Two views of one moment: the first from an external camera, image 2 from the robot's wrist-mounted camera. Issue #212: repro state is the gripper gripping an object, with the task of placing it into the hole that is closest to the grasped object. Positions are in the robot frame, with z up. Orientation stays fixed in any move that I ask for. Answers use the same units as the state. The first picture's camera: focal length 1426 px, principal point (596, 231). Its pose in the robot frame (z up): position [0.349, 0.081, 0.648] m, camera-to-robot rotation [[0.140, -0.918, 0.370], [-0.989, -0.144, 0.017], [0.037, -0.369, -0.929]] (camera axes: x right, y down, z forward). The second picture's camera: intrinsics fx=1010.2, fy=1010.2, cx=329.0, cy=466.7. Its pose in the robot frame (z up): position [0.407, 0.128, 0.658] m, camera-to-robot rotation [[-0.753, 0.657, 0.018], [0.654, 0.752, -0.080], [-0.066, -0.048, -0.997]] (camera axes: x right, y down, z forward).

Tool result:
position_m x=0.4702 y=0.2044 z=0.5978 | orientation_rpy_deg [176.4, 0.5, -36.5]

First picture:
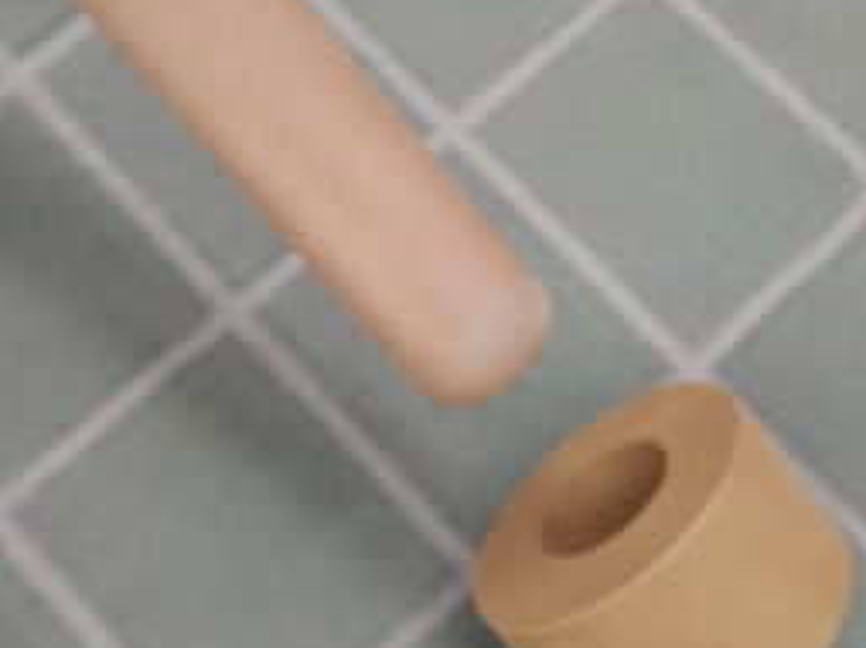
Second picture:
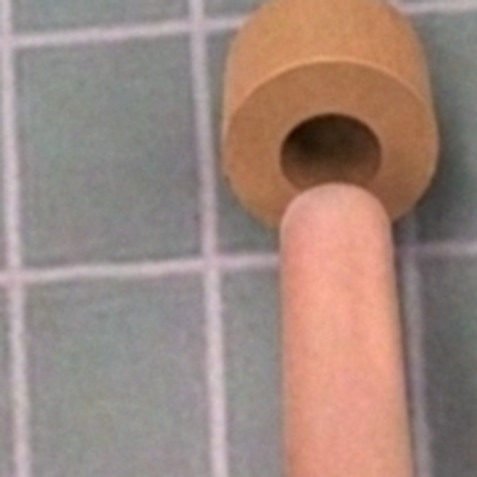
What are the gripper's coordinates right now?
x=0.4702 y=0.2044 z=0.5978
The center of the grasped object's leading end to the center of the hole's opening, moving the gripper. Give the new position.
x=0.4626 y=0.1934 z=0.5821
